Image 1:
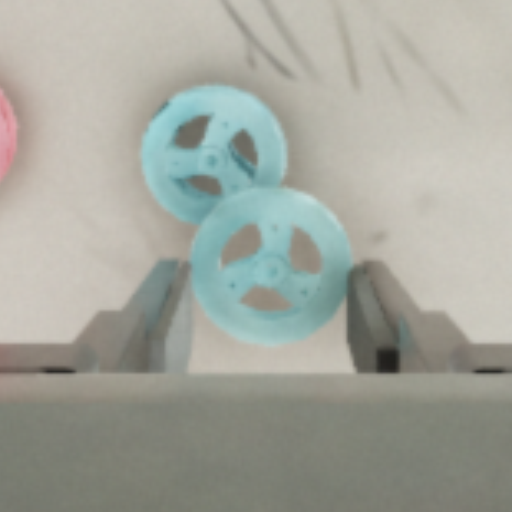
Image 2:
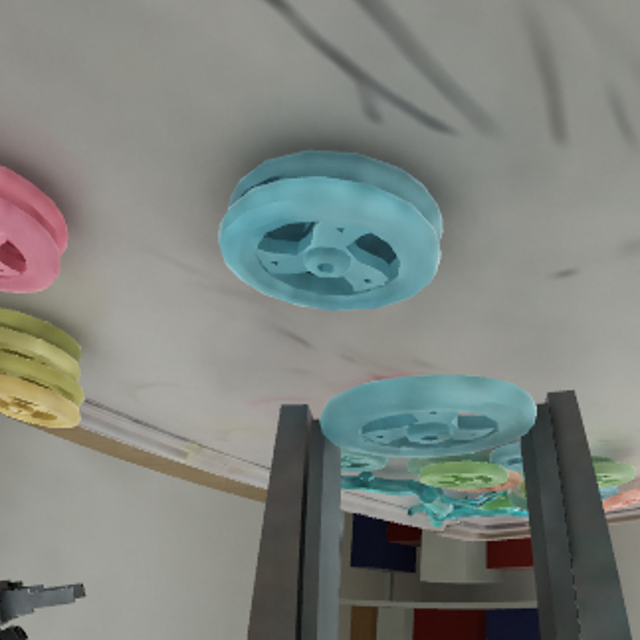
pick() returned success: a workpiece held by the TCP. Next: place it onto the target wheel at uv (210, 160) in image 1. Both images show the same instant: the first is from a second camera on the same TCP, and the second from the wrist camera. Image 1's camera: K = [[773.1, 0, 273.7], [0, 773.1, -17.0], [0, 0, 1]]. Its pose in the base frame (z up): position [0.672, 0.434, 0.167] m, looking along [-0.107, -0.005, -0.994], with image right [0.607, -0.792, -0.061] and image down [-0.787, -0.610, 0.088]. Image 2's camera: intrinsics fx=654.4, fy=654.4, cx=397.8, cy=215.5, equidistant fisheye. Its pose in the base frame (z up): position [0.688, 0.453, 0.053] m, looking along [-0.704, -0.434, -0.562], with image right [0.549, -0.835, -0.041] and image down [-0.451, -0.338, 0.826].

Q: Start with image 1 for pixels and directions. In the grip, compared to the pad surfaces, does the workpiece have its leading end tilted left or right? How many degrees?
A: Hard to tell from this view: somewhere between 18° left and 12° right. I'd look again from closer, or from another side.

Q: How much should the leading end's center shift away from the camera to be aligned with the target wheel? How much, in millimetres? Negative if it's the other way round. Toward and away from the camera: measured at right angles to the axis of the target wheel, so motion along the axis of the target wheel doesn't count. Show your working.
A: Image 1: leading end at (270, 260), target wheel at (210, 160)
Image 2: leading end at (427, 405), target wheel at (326, 268)
Let g be the gap along the axis, d the offset away from image 1's camera, and s the offset to the right in image 1
s ≈ 16.9 mm
In image 1 it looks 12.2 mm out along the axis: 0.34 g + 0.93 d - 0.14 s = 12.2
In image 2 it looks 18.0 mm out along the axis: 0.87 g + 0.49 d + 0.02 s = 18.0
Solving: g = 14.5 mm, d = 10.4 mm
=> -10.4

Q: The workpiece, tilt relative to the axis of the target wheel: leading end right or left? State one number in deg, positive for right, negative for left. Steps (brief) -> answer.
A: Leading end at (270, 260)
10 mm back along its center line: (270, 285)
If it were straight, that would be at (267, 285)
The difference has a component of 3.7 px right
At about 5.61 px/mm, that's 3.7 / 5.61 = 0.7 mm
Its rear end leans asin(0.7 / 10) = 4° that way, so its leading end points left
=> -4

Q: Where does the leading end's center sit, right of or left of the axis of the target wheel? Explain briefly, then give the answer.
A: Leading end at (270, 260), target wheel at (210, 160)
Gap along the axis ≈ 14.4 mm
Pushed straight on, it lands at (275, 229)
Its miss has a component of 80.7 px right
Scale that way ≈ 4.77 px/mm
Offset = 80.7 / 4.77 = 16.9 mm
=> right
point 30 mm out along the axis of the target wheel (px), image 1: (185, 216)
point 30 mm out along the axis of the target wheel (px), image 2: (304, 489)
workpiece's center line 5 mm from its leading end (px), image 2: (429, 438)
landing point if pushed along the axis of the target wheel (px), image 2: (429, 315)

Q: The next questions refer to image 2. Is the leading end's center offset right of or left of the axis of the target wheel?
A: right

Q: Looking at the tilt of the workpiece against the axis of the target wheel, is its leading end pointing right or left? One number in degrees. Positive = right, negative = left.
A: -4
